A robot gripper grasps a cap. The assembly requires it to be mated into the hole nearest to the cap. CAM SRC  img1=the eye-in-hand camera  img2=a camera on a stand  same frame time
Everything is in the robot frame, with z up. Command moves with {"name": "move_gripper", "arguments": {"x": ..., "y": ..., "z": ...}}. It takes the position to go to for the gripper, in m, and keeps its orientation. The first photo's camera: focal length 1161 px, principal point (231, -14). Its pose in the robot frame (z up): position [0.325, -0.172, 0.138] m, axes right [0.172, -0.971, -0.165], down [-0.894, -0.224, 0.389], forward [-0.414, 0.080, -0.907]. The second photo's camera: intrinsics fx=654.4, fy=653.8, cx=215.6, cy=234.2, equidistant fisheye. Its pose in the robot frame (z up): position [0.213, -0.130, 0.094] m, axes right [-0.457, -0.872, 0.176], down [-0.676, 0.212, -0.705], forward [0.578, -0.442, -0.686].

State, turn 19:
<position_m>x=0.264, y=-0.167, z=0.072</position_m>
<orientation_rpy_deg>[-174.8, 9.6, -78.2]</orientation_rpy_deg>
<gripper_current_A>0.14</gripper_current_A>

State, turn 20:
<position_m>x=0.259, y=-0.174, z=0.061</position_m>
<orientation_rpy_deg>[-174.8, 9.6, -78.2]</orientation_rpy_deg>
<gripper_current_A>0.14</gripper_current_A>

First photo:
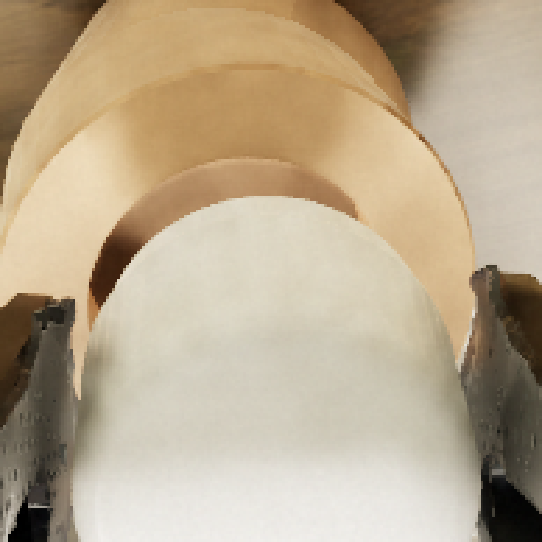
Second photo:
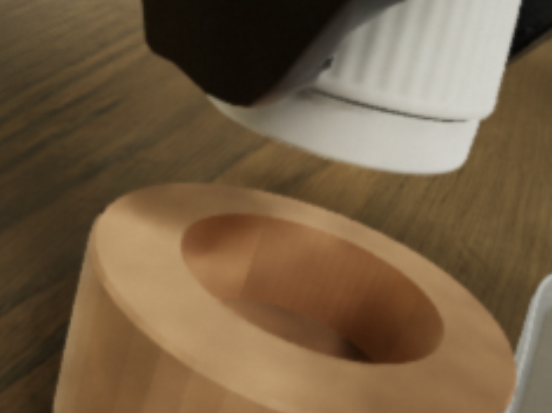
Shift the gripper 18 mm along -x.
{"name": "move_gripper", "arguments": {"x": 0.241, "y": -0.174, "z": 0.061}}

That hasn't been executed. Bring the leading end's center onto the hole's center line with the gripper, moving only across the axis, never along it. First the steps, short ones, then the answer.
Now at x=0.259, y=-0.174, z=0.061
Move by x=-0.004, y=-0.001, z=0.001
x: 0.259 - 0.004 = 0.255
y: -0.174 - 0.001 = -0.175
z: 0.061 + 0.001 = 0.062
=> {"name": "move_gripper", "arguments": {"x": 0.255, "y": -0.175, "z": 0.062}}

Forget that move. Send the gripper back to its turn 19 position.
{"name": "move_gripper", "arguments": {"x": 0.264, "y": -0.167, "z": 0.072}}
